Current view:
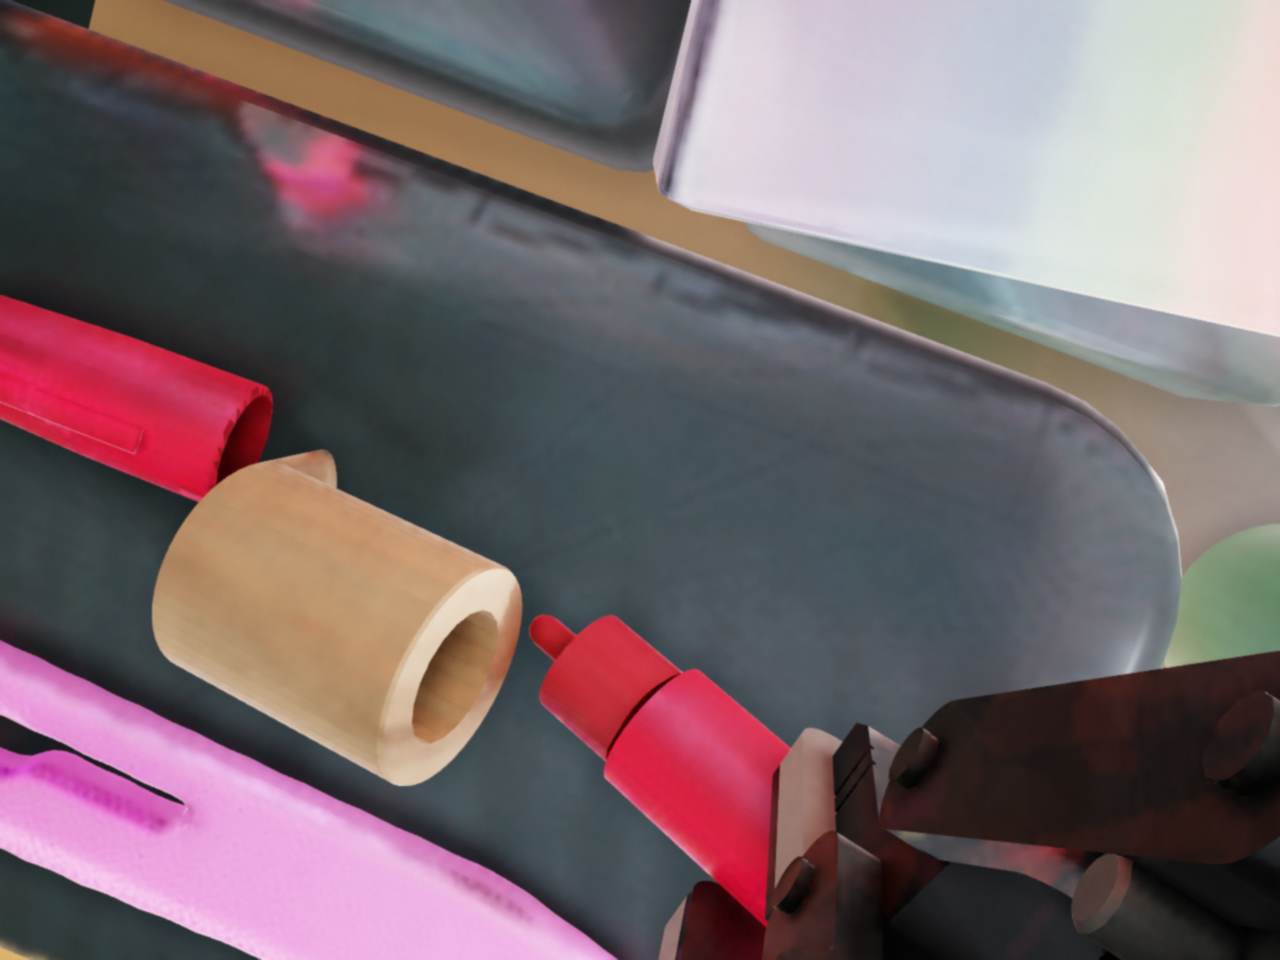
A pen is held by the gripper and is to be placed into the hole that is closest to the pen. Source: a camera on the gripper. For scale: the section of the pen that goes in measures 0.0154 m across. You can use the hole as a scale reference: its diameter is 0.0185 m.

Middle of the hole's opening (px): (456, 677)
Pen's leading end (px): (533, 620)
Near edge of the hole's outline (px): (427, 665)
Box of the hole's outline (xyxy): [412, 610, 497, 743]
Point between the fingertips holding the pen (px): (809, 894)
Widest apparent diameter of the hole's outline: 146 px
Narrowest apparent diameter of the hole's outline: 58 px
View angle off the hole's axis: 66°
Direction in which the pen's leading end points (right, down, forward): [-0.72, -0.57, 0.39]
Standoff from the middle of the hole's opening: 1 mm
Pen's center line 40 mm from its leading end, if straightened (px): (799, 747)

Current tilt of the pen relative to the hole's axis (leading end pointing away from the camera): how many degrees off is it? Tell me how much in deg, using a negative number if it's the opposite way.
1

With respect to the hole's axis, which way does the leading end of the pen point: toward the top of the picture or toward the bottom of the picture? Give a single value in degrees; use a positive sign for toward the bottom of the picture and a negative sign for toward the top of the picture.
-15

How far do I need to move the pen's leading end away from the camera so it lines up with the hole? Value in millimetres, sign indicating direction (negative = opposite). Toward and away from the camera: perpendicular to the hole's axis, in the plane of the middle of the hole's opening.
-13
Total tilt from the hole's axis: 15°
